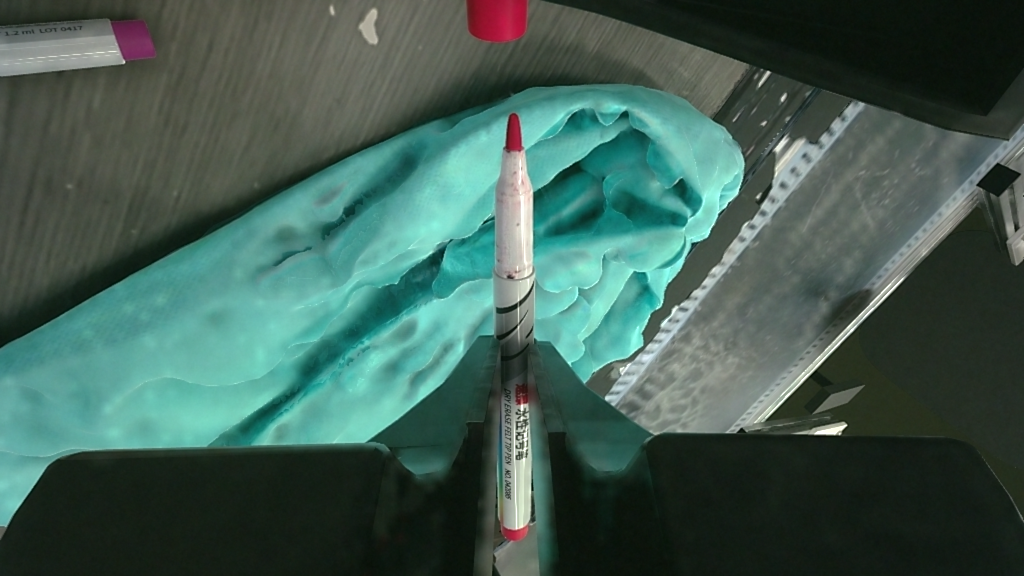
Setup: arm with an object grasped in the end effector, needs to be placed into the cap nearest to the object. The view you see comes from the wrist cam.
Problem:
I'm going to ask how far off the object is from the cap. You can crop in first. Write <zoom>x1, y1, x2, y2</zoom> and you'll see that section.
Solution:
<zoom>380, 0, 650, 270</zoom>
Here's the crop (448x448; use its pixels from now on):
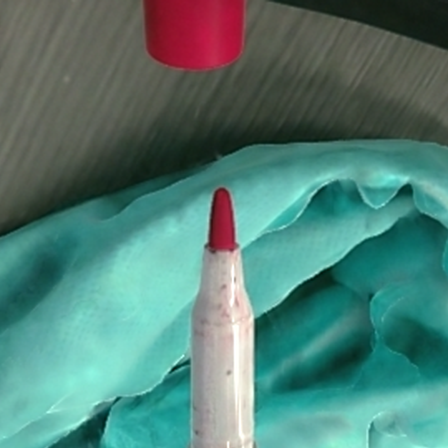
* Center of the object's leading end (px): (221, 187)
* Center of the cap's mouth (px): (194, 49)
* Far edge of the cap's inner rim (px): (194, 31)
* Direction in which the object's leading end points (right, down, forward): [0.00, -0.84, -0.54]
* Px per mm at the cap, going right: 9.0
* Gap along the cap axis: 14.5 mm
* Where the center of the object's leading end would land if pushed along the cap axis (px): (224, 66)
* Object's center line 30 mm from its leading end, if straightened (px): (218, 375)
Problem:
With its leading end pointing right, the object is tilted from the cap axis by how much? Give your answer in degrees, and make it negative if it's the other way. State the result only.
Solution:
-1
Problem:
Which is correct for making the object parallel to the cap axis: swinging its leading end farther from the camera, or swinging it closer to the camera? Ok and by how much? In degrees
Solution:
Closer, 15°
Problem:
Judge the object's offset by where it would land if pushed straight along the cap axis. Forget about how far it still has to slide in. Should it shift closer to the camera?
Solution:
No
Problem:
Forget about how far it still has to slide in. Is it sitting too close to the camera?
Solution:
Yes
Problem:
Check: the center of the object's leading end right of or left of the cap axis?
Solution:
Right
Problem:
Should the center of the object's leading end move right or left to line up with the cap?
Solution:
Left
